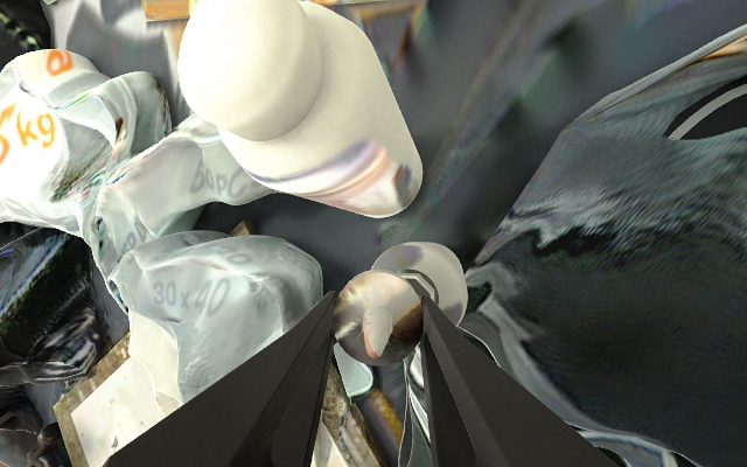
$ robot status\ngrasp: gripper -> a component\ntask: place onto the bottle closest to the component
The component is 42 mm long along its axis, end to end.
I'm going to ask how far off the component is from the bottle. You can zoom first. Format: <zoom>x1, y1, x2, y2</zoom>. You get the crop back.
<zoom>250, 190, 440, 380</zoom>
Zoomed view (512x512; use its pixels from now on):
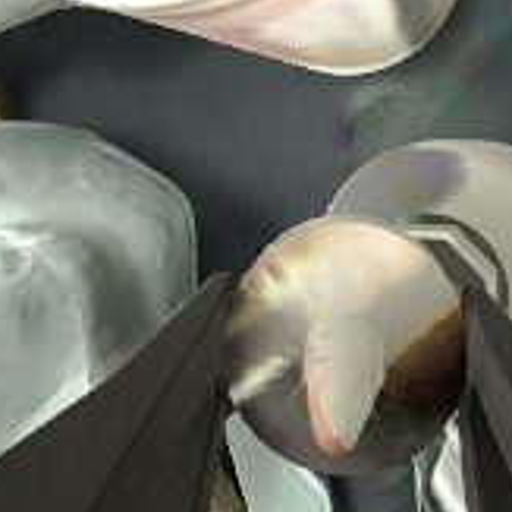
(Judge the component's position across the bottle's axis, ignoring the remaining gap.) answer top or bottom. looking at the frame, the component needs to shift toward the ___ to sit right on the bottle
bottom
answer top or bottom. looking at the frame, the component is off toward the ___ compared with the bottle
top
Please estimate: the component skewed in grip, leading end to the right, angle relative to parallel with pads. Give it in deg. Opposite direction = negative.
1.1
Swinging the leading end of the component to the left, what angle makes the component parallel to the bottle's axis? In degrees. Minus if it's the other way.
-14.9
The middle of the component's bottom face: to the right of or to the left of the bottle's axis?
left
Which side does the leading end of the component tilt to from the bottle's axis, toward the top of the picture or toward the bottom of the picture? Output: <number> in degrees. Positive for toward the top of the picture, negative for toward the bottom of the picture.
0.7
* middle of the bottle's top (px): (419, 304)
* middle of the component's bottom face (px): (346, 325)
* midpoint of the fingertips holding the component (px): (346, 308)
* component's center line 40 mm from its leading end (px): (336, 430)
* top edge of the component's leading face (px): (346, 213)
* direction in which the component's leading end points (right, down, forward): [0.05, 0.02, 1.00]
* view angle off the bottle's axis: 17.0 deg
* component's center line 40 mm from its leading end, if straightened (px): (245, 418)
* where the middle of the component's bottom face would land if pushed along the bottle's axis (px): (384, 290)
